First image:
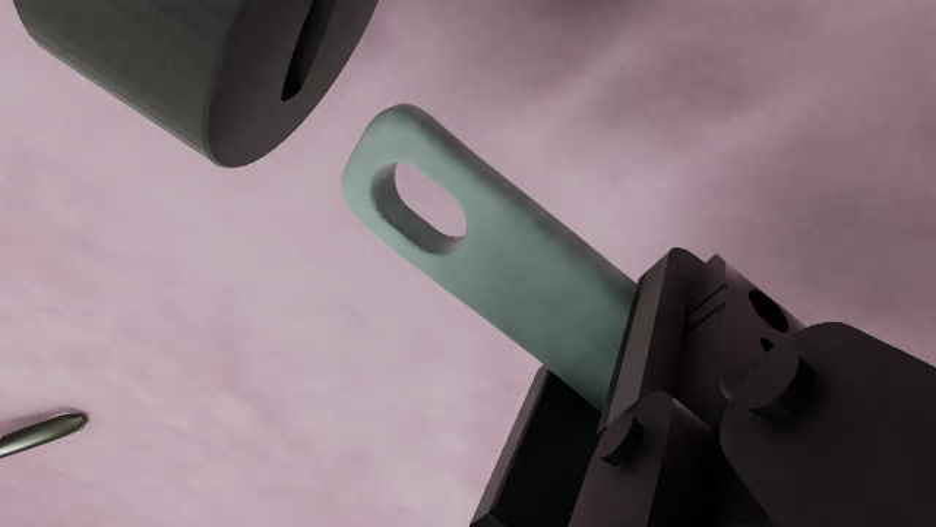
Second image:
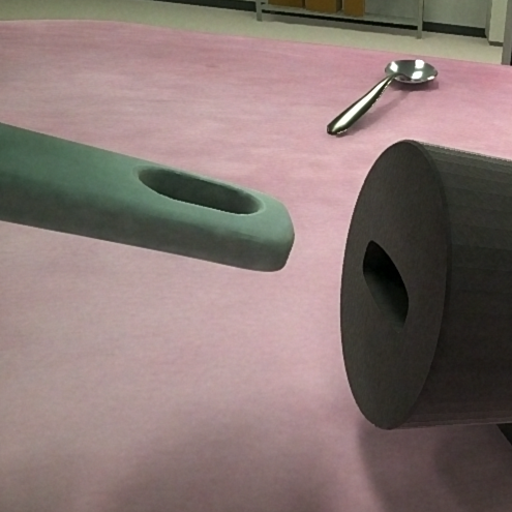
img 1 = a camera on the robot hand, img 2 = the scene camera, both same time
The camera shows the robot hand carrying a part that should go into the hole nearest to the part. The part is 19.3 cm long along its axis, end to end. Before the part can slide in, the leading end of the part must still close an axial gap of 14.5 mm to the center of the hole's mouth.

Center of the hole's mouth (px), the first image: (311, 37)
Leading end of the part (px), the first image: (359, 147)
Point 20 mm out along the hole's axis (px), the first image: (420, 111)
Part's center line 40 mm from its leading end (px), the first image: (557, 304)
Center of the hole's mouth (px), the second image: (383, 282)
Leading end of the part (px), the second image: (286, 234)
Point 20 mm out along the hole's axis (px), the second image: (257, 273)
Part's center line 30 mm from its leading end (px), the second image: (70, 182)
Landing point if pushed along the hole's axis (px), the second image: (371, 243)
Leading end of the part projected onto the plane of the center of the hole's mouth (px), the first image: (283, 95)
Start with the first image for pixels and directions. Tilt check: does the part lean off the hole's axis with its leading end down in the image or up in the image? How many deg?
Up, 4°
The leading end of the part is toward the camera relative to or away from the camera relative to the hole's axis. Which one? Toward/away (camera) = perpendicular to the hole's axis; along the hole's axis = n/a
Away
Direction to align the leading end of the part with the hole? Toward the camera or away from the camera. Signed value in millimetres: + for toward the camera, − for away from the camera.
3
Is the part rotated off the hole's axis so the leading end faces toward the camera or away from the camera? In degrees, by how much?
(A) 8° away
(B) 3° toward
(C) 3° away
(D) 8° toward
A
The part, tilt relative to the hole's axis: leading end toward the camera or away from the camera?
Away
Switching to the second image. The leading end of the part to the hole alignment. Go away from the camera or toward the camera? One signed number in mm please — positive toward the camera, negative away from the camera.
8
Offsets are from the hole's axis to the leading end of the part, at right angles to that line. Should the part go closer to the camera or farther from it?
Closer
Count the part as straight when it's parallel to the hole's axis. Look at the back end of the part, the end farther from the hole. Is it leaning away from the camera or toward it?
Toward it
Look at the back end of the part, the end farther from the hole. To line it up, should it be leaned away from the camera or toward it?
Away
